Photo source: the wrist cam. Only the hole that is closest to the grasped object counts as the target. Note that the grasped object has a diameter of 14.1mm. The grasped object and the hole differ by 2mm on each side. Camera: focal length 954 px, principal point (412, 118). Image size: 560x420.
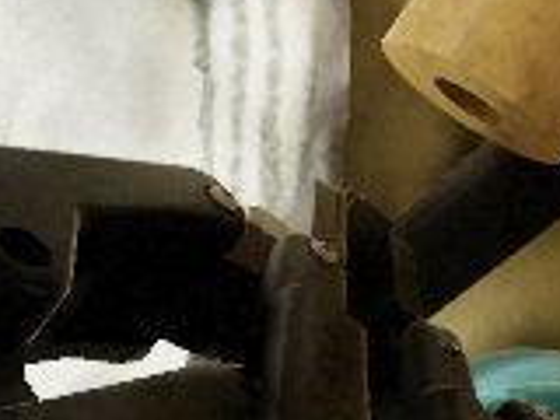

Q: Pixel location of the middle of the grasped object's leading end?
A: (367, 204)
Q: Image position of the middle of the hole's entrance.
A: (470, 103)
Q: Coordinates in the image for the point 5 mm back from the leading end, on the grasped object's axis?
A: (354, 224)
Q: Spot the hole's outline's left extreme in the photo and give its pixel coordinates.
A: (433, 78)
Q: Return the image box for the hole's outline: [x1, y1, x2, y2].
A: [433, 77, 508, 129]
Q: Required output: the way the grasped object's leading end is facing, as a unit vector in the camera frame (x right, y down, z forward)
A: [0.54, -0.80, 0.27]
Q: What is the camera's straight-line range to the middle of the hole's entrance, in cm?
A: 19.4 cm
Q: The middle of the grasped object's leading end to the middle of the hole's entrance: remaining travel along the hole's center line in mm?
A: 28.3 mm
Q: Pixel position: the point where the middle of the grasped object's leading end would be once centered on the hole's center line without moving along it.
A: (393, 219)
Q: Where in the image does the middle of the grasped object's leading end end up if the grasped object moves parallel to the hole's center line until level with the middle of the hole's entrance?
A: (444, 90)
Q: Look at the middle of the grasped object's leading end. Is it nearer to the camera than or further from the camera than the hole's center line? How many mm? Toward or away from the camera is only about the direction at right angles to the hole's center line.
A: Unclear from this view: somewhere between 0.0 mm and 14.0 mm further. I'd look again from closer, or from another side.
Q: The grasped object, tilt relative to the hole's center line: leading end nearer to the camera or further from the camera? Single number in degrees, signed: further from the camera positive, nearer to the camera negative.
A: 6
